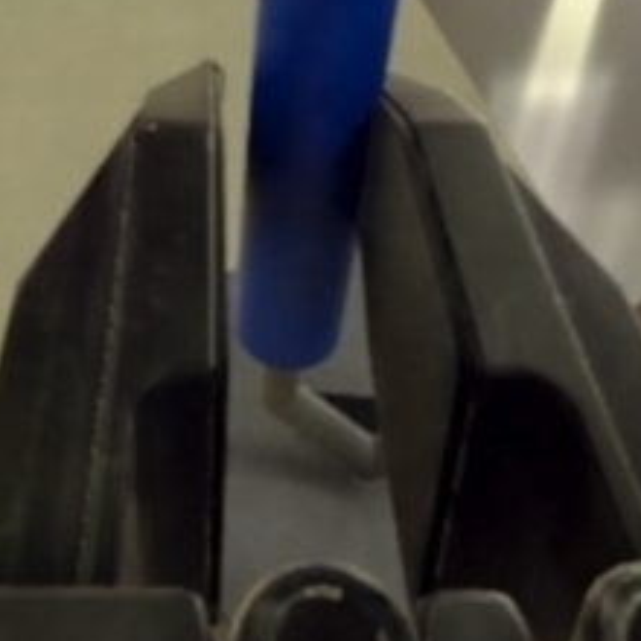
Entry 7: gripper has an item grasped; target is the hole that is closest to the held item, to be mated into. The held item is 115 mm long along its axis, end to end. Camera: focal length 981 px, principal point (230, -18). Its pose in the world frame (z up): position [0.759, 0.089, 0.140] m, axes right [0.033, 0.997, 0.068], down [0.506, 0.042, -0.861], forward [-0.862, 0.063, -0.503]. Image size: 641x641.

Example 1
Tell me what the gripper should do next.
Swing the item's top 4° away from the camera, pivoting on its lower end. Move the item 10.3 mm away from the camera. Then slide it straight in.

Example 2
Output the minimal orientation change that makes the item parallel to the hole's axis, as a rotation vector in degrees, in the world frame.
[-1, -4, 0]

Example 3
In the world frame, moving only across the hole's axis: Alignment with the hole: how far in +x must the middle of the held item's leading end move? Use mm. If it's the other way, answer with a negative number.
-9.5

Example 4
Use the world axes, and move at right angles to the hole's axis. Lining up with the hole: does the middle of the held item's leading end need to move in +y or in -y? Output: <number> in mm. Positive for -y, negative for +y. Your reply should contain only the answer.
-4.0

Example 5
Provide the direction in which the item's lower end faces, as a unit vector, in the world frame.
[-0.06, 0.02, -1.00]

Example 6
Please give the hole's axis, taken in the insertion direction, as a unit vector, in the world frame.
[0.00, 0.00, -1.00]

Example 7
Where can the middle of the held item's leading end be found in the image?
(366, 470)

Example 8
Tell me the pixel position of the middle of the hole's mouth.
(380, 422)

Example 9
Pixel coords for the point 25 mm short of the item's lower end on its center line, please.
(392, 355)

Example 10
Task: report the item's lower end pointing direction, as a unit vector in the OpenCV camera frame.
[-0.05, 0.83, 0.56]

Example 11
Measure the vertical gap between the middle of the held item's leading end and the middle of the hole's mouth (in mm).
3.2

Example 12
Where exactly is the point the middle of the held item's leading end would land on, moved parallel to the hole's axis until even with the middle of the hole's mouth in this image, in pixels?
(363, 485)

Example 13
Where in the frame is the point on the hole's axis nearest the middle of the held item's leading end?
(383, 408)
